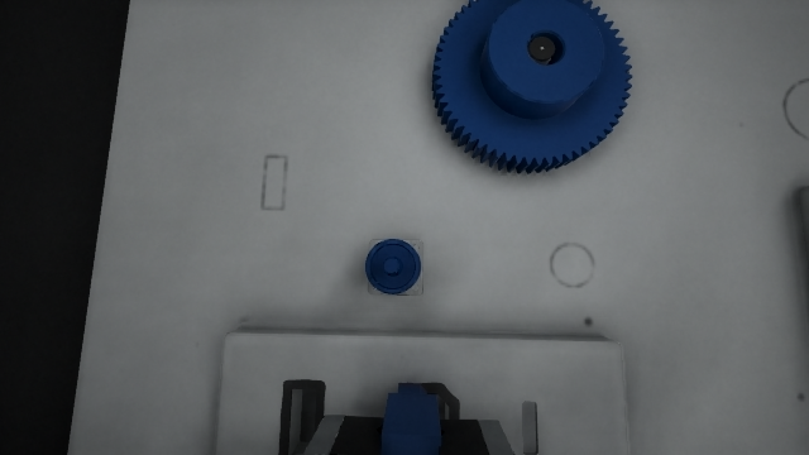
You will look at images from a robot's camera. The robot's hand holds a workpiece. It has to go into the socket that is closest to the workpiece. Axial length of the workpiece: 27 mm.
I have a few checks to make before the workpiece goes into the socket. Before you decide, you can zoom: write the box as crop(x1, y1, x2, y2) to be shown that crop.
crop(340, 305, 490, 455)
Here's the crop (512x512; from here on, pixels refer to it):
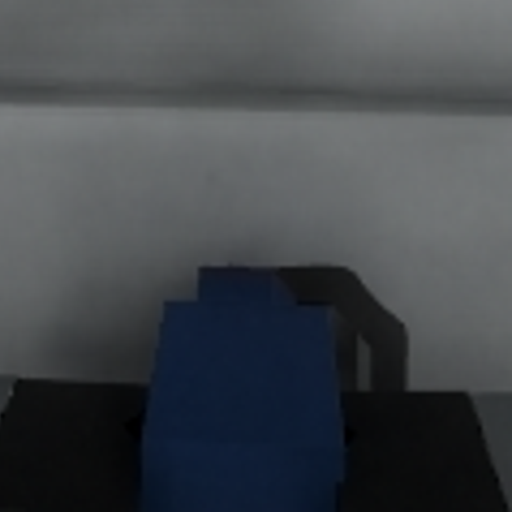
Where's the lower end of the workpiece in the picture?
[245, 369]
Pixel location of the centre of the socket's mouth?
[311, 419]
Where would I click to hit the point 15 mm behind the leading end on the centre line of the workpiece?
[242, 490]
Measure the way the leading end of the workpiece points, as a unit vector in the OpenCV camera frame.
[0.04, 0.00, 1.00]
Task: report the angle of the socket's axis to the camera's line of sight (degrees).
24°
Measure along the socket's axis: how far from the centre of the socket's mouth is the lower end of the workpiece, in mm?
1 mm
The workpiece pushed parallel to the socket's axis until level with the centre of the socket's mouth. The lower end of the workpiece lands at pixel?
[245, 363]
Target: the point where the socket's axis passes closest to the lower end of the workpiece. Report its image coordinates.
[312, 426]
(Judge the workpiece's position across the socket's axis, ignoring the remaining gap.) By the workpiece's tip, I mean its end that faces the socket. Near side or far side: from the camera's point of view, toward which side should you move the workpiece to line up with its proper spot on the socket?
Far side
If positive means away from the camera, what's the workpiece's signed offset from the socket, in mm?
-5 mm
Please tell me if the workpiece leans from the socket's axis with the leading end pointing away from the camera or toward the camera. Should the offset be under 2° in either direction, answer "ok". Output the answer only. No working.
toward
